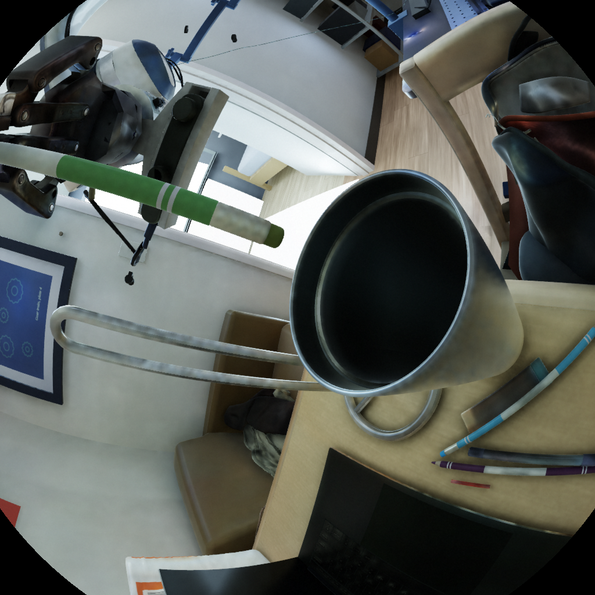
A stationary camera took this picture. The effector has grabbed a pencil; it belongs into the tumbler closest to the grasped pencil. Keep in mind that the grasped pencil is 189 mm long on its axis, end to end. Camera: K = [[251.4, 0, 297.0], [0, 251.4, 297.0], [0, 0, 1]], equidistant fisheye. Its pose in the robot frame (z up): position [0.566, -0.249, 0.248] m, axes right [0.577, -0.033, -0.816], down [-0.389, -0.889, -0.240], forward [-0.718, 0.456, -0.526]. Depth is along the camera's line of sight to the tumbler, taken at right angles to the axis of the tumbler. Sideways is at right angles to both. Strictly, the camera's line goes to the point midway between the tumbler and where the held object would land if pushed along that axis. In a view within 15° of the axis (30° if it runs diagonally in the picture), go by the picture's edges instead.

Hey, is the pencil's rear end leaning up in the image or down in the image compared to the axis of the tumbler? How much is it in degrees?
0.0 degrees
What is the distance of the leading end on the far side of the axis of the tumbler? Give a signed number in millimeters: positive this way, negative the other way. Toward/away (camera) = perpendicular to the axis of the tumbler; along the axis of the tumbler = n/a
1.5
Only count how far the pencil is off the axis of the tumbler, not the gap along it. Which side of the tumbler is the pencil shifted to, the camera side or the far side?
The far side, 1.5 mm.
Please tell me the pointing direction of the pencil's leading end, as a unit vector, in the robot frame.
[0.11, -0.11, -0.99]
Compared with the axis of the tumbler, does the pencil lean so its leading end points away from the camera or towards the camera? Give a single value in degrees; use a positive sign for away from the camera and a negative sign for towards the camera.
-9.1
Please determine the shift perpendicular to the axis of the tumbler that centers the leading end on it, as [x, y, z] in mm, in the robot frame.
[0.9, -1.2, 0.0]
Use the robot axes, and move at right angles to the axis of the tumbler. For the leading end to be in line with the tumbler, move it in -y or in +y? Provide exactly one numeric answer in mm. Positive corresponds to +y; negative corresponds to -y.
-1.2
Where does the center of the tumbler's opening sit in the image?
(355, 271)
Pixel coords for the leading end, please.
(281, 239)
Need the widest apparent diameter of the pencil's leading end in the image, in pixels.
22 px
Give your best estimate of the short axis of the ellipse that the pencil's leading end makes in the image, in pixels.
6 px
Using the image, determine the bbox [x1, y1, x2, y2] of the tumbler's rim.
[291, 172, 466, 390]
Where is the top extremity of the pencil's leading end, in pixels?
(285, 228)
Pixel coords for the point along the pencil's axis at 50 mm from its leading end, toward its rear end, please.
(111, 179)
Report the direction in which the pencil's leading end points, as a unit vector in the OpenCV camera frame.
[0.87, 0.29, 0.39]
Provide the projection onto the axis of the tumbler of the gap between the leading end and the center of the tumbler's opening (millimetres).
28.0 mm
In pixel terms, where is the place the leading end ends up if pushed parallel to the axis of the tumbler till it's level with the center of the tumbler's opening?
(352, 270)
